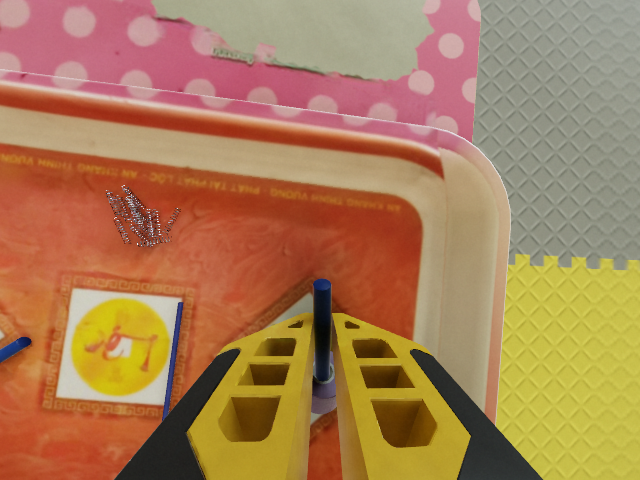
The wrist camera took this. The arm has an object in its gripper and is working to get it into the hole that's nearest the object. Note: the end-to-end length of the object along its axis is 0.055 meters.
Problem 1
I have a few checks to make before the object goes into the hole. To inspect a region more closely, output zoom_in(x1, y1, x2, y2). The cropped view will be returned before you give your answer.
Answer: zoom_in(270, 310, 370, 410)
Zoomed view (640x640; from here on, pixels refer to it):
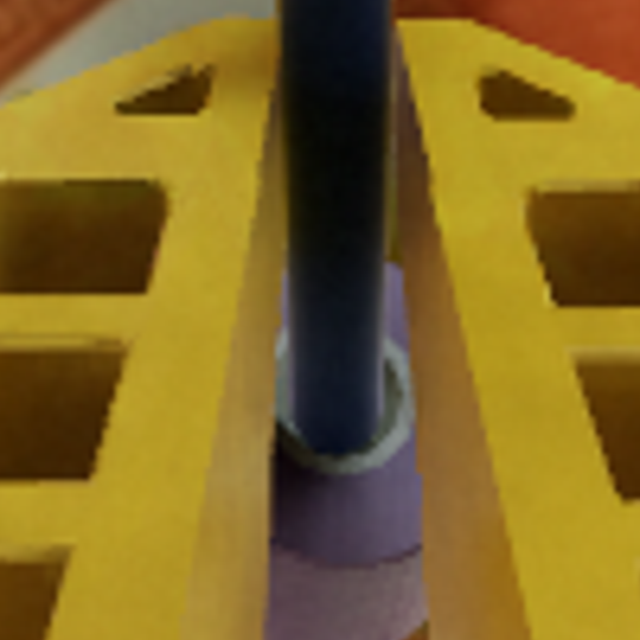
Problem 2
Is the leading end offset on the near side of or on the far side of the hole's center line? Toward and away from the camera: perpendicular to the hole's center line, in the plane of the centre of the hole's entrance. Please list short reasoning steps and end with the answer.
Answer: Leading end at (336, 409), hole at (336, 389)
Gap along the axis ≈ 1.6 mm
Pushed straight in, it lands at (333, 422)
Its miss has a component of 32.4 px to the near side
Scale that way ≈ 13.21 px/mm
Offset = 32.4 / 13.21 = 2.5 mm
Answer: near side
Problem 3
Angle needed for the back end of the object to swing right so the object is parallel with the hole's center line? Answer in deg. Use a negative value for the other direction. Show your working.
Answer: Leading end at (336, 409)
30 mm back along its center line: (335, 135)
If it were straight, that would be at (396, 138)
The difference has a component of 61.0 px left
At about 15.82 px/mm, that's 61.0 / 15.82 = 3.9 mm
Its back end leans asin(3.9 / 30) = 7° that way, so its leading end points right
Answer: +7
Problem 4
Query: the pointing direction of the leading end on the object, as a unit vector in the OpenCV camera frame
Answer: [0.01, 0.88, 0.48]
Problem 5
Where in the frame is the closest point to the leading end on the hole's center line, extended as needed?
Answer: (339, 377)
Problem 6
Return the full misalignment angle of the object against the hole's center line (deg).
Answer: 8°
